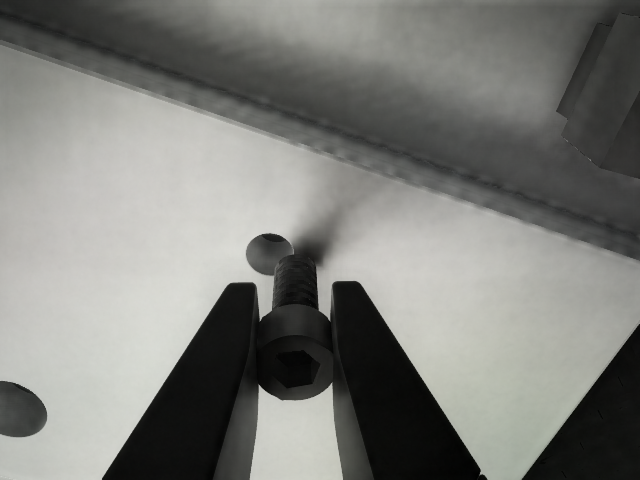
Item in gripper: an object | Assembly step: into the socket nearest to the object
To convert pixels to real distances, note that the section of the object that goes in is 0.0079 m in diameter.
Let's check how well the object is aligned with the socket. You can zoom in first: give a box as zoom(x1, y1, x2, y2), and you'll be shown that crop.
zoom(210, 220, 380, 390)
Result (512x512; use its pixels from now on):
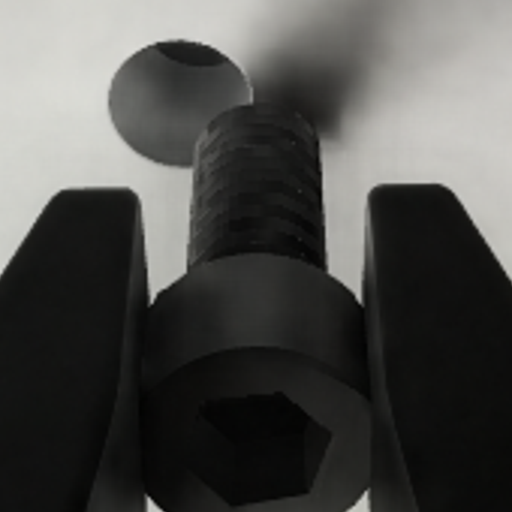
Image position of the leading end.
(257, 153)
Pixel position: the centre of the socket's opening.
(181, 105)
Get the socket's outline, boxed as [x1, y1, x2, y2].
[110, 42, 251, 166]
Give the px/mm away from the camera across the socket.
13.7
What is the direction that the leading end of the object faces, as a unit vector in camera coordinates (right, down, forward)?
[-0.04, -0.46, 0.89]
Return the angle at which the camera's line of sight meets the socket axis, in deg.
30 degrees
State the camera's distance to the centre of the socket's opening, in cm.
10.9 cm
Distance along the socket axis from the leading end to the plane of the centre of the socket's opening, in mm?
2.4 mm
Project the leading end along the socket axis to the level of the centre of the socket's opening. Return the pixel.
(259, 134)
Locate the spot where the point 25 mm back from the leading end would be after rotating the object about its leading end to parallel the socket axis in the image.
(229, 409)
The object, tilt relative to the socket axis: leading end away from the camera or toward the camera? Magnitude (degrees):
away, 1 degree
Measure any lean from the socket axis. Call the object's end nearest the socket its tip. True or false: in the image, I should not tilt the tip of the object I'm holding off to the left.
True
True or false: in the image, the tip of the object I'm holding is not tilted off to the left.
False
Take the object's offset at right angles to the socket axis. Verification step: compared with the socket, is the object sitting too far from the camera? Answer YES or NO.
YES
